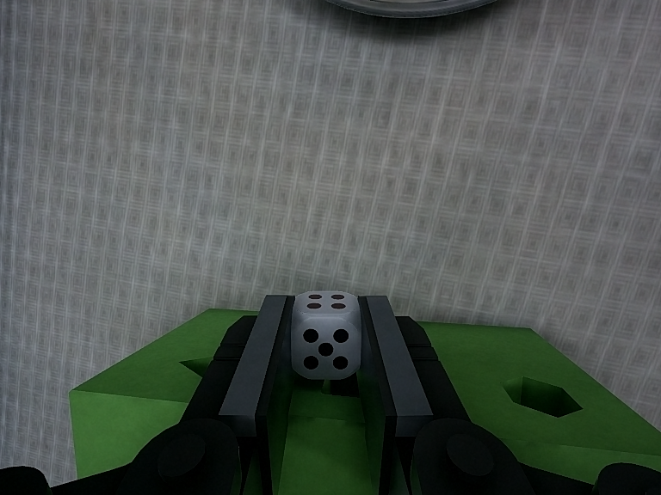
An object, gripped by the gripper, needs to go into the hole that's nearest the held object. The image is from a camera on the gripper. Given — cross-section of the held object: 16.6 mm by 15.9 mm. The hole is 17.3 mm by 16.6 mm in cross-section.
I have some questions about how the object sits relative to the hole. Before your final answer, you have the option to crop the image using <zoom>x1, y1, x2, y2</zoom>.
<zoom>210, 225, 480, 495</zoom>
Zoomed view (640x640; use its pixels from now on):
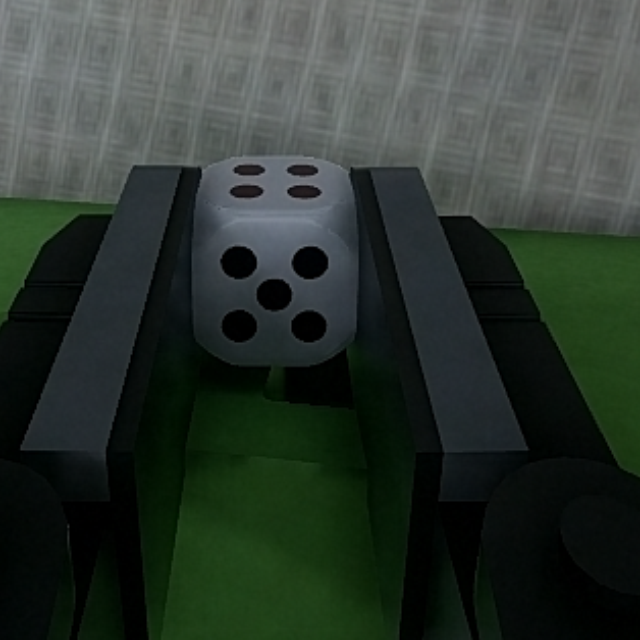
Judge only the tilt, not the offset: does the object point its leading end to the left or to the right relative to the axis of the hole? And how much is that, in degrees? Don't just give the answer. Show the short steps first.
Leading end at [274, 324]
10 mm back along its center line: [275, 239]
If it were straight, that would be at [275, 235]
The difference has a component of 0.4 px to the right
At about 9.45 px/mm, that's 0.4 / 9.45 = 0.0 mm
Its back end leans asin(0.0 / 10) = 0° that way
Final answer: 0°
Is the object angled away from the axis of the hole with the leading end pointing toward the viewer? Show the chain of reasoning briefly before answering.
Leading end at [274, 324]
10 mm back along its center line: [275, 239]
If it were straight, that would be at [275, 235]
The difference has a component of 3.4 px toward the viewer
At about 3.57 px/mm, that's 3.4 / 3.57 = 1.0 mm
Its back end leans asin(1.0 / 10) = 6° that way, so its leading end points away from the viewer
Final answer: No
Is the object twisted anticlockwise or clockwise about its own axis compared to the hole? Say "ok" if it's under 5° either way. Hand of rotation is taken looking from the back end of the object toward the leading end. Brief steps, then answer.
Across its leading end, its midline runs from [198, 324] to [351, 325]
Matched to the hole, that would run from [200, 317] to [351, 332]
So it's rolled about 9° anticlockwise
Final answer: Anticlockwise
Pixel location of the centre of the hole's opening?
[352, 363]
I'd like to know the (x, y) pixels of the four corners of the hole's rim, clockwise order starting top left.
[286, 320], [430, 332], [436, 417], [260, 399]
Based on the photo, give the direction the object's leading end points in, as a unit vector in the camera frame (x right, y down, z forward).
[-0.01, 0.98, 0.22]
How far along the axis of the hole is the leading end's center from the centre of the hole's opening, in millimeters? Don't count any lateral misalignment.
4.4 mm
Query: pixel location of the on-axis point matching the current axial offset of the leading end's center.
[353, 325]
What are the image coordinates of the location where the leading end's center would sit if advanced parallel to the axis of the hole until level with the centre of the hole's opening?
[274, 362]
